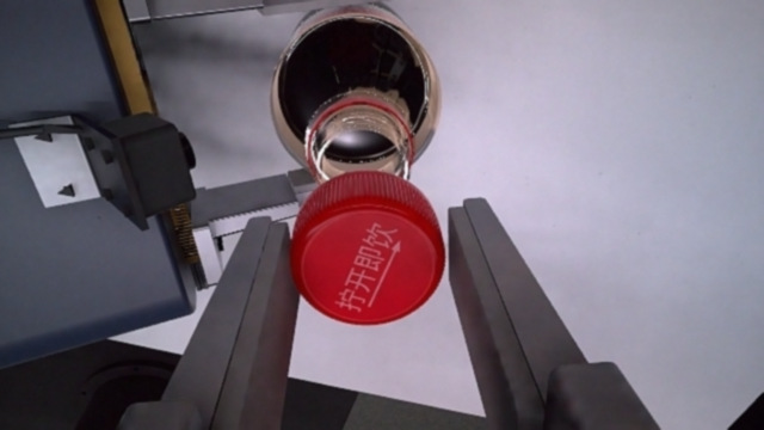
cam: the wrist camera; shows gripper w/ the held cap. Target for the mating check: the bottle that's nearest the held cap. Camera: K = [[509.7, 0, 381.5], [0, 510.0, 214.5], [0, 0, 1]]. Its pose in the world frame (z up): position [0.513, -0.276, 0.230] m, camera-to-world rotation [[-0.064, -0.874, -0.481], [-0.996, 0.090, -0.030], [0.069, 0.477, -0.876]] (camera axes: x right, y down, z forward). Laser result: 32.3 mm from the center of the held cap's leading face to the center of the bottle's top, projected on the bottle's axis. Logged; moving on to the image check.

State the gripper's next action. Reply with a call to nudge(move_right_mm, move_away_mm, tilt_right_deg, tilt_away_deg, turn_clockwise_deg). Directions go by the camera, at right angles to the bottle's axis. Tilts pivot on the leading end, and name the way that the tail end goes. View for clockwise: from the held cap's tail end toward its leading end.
nudge(0.2, -0.5, 1, 0, 0)
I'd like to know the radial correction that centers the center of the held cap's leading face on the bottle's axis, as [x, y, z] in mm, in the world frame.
[0.5, -0.2, 0.0]
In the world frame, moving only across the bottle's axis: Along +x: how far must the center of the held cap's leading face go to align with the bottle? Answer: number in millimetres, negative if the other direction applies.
0.5
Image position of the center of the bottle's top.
(362, 170)
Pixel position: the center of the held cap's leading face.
(366, 234)
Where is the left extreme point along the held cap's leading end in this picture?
(295, 240)
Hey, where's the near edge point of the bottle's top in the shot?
(358, 123)
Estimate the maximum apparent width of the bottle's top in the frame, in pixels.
96 px
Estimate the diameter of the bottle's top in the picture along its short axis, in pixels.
87 px
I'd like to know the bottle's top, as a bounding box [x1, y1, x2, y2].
[314, 124, 409, 212]
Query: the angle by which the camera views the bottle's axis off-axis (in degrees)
23.6°
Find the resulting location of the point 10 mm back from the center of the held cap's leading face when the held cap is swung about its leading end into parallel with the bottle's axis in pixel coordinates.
(369, 261)
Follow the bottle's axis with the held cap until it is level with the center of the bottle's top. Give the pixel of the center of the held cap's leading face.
(361, 172)
